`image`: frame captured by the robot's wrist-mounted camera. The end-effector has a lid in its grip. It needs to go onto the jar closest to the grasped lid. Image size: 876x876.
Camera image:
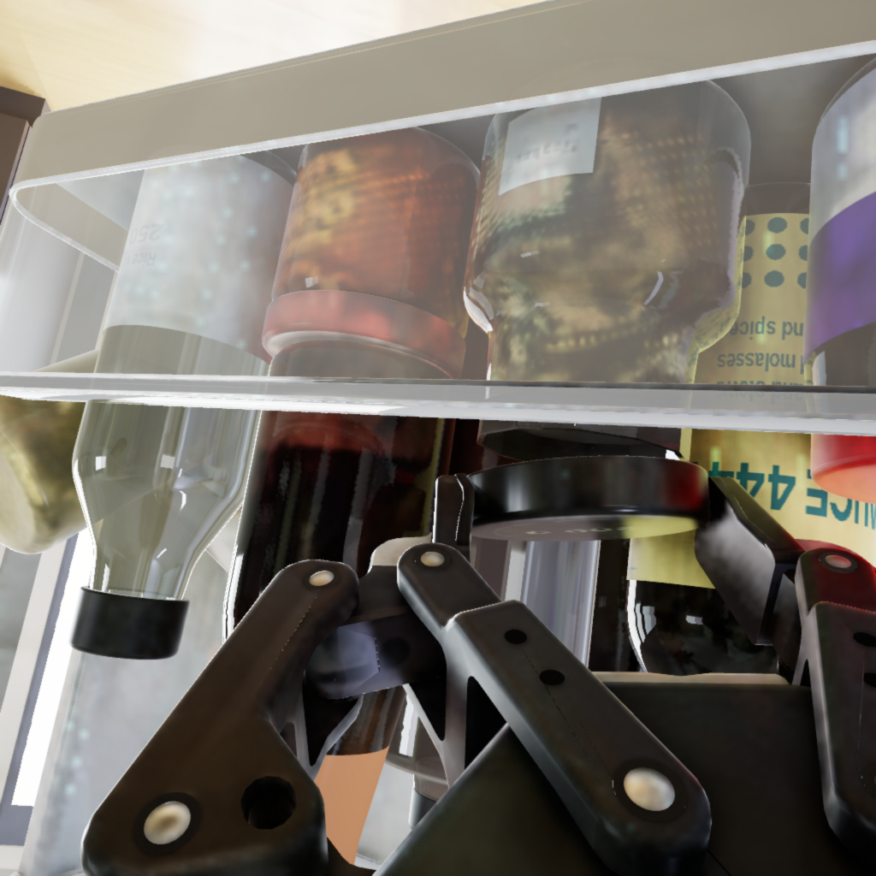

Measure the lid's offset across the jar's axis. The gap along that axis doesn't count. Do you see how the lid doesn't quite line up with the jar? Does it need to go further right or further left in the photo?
It needs to go further left.
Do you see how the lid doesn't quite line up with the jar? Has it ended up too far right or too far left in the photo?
It's ended up too far right.
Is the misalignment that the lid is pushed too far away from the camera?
No
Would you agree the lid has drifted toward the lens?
Yes
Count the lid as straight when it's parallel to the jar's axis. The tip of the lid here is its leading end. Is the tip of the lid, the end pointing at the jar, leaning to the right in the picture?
No
